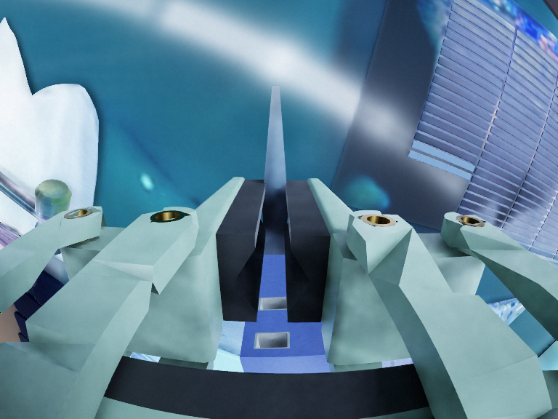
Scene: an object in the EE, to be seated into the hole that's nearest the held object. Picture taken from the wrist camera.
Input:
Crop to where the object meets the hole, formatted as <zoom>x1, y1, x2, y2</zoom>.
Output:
<zoom>150, 150, 360, 360</zoom>
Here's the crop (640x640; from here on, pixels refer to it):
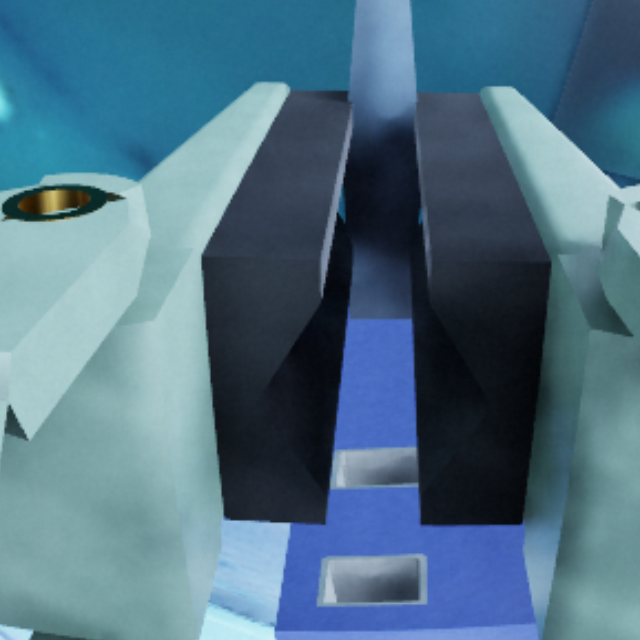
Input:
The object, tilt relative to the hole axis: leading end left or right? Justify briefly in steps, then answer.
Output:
Leading end at [381, 310]
30 mm back along its center line: [382, 93]
If it were straight, that would be at [359, 89]
The difference has a component of 22.7 px right
At about 8.9 px/mm, that's 22.7 / 8.9 = 2.6 mm
Its back end leans asin(2.6 / 30) = 5° that way, so its leading end points left
Final answer: left
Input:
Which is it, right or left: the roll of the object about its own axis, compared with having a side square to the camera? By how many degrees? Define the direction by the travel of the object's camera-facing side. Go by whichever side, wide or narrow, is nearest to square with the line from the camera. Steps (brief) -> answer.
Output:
Across its leading end, its midline runs from [350, 310] to [413, 310]
Square to the camera, that would run from [350, 310] to [413, 310]
So it's rolled about 0°
Final answer: 0°
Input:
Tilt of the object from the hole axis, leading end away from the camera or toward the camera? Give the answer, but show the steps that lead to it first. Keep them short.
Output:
If it were straight, the object would be seen about 56° from end-on
It's seen about 53° from end-on
Its back end leans 56 - 53 = 3° toward the camera, so its leading end points away from the camera
Final answer: away
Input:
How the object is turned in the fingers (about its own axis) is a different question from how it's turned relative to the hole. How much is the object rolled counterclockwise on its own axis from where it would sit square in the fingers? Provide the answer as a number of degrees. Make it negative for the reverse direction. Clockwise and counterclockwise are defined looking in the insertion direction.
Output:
1
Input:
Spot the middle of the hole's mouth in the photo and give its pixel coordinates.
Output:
[378, 467]
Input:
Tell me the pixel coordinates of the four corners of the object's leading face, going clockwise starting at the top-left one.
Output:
[350, 301], [413, 301], [414, 319], [349, 319]
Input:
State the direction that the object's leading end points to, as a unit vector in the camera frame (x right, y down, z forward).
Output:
[-0.01, 0.88, 0.47]
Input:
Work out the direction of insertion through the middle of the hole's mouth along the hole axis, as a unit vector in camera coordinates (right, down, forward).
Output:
[0.08, 0.90, 0.43]
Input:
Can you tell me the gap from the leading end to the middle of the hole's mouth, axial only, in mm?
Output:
27.8
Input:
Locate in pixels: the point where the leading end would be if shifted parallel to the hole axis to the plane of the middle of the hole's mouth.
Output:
[398, 465]
